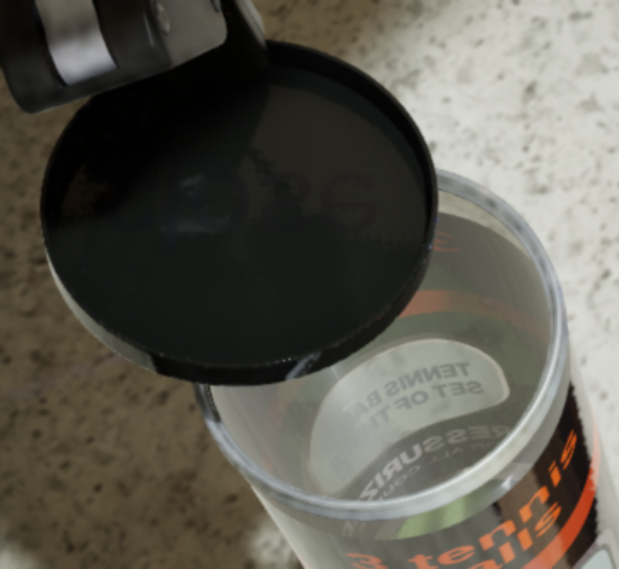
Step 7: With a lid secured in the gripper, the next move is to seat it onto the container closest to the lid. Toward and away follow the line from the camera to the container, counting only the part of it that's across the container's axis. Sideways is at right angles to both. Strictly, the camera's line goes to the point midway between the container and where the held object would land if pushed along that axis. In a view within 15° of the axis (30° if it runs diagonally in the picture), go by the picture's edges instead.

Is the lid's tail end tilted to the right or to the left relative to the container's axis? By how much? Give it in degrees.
12.6° right

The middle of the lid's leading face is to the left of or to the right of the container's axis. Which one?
left

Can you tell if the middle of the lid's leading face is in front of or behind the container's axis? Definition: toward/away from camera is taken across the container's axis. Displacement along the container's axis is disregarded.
behind

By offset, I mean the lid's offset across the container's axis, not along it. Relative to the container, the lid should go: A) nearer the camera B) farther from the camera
A

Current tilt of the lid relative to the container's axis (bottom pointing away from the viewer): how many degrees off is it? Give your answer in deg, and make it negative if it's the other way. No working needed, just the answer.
-2.2

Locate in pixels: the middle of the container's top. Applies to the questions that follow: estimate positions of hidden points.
(372,328)

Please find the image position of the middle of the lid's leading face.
(241,219)

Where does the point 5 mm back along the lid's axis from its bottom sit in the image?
(240,204)

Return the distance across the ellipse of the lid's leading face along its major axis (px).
392

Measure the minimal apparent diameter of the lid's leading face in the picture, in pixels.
324

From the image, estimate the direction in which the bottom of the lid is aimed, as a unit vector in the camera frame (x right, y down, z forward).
[-0.02, 0.53, 0.85]

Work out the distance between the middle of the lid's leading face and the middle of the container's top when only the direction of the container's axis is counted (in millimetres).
21

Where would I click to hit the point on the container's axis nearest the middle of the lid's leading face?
(352,285)

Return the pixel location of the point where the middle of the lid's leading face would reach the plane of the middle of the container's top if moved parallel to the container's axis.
(265,264)
